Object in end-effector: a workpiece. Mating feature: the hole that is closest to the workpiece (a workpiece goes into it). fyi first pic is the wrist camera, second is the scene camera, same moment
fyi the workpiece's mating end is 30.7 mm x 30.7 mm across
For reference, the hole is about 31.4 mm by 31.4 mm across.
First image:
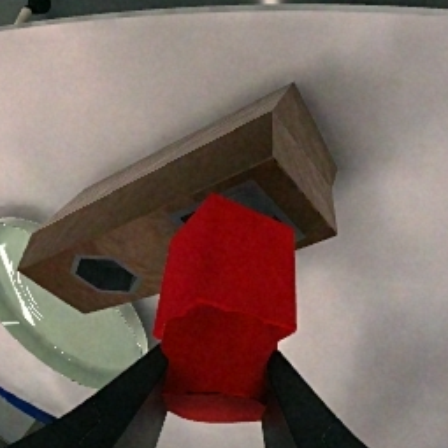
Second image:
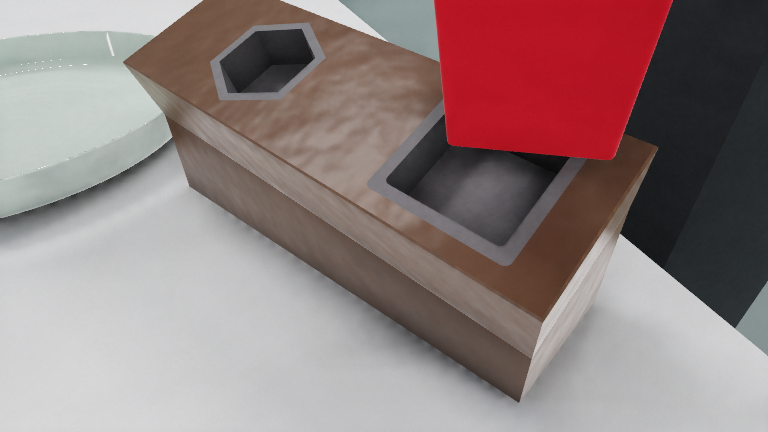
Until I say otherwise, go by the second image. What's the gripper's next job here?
Turn the workpiece 24° clockwise, as seen from its rear end. Shift the workpiece 1.1 cm left and 0.7 cm toward the camera. Then slide it straight in.

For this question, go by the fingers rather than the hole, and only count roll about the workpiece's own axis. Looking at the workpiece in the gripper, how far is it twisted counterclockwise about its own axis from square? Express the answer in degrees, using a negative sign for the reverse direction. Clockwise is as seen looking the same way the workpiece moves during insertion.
-29

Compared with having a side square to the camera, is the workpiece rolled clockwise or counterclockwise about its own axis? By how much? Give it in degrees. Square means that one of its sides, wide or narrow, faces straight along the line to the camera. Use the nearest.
clockwise, 1°
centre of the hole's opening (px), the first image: (237, 227)
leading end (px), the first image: (230, 235)
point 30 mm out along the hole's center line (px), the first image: (232, 297)
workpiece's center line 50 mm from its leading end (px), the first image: (217, 379)
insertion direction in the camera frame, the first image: [0.08, -0.65, 0.75]
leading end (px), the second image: (535, 94)
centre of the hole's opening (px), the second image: (479, 163)
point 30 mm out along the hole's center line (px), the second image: (477, 56)
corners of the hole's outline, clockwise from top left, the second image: (461, 95), (579, 144), (502, 248), (383, 181)
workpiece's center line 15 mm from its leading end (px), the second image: (543, 32)
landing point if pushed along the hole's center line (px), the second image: (529, 139)
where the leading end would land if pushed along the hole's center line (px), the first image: (232, 204)
